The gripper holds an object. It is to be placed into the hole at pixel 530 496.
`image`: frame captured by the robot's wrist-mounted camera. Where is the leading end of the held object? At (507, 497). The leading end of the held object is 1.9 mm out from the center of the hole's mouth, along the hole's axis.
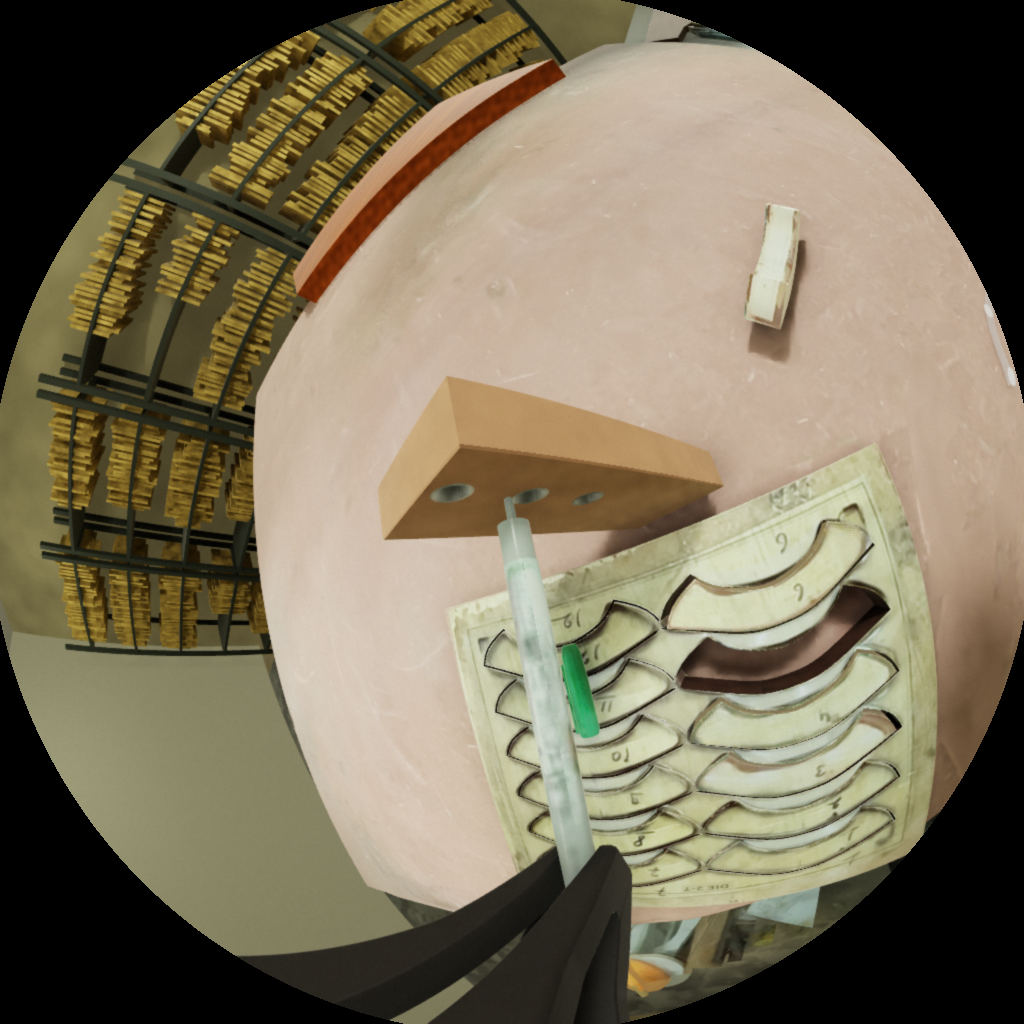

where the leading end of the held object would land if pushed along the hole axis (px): (506, 489)
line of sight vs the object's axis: 62°
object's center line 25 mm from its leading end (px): (528, 602)
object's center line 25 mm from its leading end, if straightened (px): (533, 602)
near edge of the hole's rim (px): (529, 490)
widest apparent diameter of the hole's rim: 31 px
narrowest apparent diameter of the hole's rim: 11 px
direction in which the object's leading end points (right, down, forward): [-0.17, -0.88, 0.43]
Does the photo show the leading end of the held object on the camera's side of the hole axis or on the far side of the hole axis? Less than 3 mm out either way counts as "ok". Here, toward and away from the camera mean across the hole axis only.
camera's side
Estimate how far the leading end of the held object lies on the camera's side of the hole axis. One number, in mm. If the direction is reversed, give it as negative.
8.6
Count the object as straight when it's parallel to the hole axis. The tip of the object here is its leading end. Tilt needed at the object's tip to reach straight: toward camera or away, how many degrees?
Toward, 8°
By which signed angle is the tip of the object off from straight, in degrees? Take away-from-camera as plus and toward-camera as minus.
+8°
